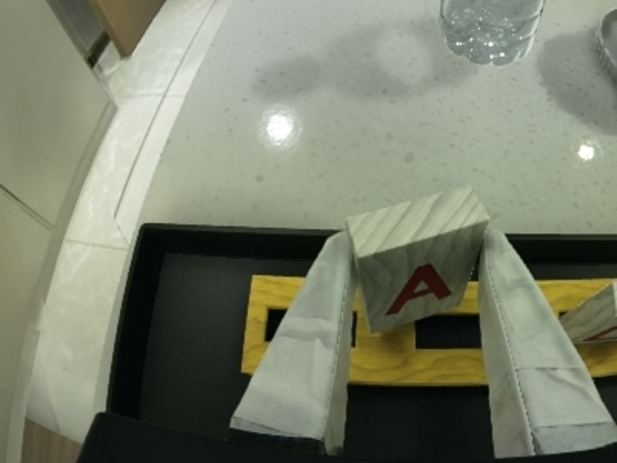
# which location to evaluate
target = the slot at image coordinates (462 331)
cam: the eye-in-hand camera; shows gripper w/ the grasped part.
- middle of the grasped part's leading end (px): (411, 305)
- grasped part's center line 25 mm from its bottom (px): (413, 274)
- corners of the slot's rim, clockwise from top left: (414, 312), (507, 312), (509, 348), (414, 349)
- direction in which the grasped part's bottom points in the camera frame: [0.00, 0.58, 0.81]
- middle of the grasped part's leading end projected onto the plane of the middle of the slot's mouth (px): (410, 313)
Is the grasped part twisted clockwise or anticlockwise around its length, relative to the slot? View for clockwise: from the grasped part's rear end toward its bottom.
anticlockwise
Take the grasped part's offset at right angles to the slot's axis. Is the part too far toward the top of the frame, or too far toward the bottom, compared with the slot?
Too far toward the top
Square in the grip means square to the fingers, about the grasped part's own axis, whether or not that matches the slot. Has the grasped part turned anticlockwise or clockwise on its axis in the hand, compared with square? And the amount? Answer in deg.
20 degrees anticlockwise
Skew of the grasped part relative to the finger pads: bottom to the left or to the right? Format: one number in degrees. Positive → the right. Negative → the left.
0
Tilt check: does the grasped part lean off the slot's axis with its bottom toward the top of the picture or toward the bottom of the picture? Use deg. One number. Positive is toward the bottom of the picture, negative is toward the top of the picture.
+8
